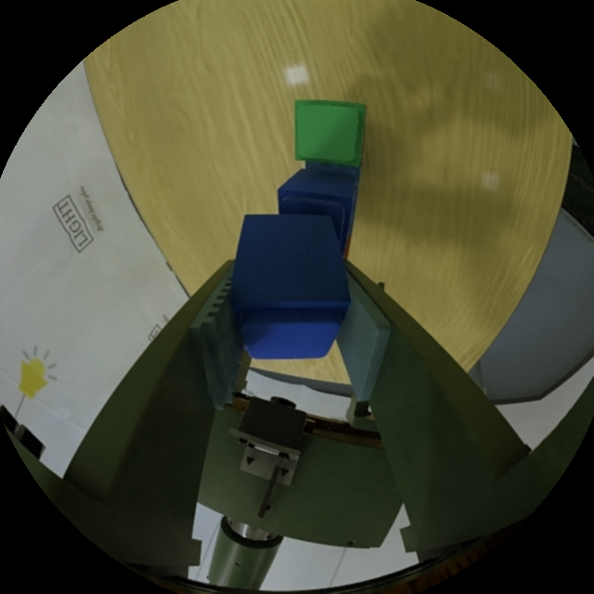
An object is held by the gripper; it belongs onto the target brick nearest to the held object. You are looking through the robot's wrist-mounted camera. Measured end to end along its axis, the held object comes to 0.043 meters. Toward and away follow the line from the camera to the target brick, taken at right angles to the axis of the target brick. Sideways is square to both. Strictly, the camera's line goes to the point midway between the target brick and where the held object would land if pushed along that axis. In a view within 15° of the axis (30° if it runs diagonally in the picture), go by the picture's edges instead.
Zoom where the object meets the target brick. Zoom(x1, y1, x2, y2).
zoom(150, 170, 380, 400)
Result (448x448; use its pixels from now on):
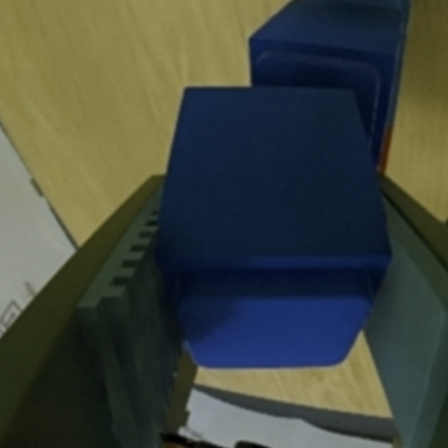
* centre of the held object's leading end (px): (266, 148)
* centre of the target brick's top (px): (311, 118)
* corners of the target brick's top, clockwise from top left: (251, 56), (380, 73), (365, 177), (256, 157)
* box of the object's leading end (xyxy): [184, 86, 353, 198]
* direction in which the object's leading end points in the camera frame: [-0.05, -0.82, 0.58]
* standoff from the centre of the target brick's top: 9.5 mm
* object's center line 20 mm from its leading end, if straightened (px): (231, 209)
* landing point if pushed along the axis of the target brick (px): (279, 125)
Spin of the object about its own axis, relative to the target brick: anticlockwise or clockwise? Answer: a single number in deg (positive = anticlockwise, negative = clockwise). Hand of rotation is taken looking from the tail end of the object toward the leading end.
-4
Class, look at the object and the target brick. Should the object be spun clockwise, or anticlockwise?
anticlockwise
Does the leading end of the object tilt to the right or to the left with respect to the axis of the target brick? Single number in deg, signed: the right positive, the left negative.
-20
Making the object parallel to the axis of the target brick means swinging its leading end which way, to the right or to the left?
right
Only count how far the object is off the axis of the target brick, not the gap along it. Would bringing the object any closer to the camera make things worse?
No
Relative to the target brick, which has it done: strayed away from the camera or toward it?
away
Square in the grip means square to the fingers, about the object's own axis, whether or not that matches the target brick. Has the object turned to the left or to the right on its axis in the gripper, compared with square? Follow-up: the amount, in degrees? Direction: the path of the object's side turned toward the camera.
1° right
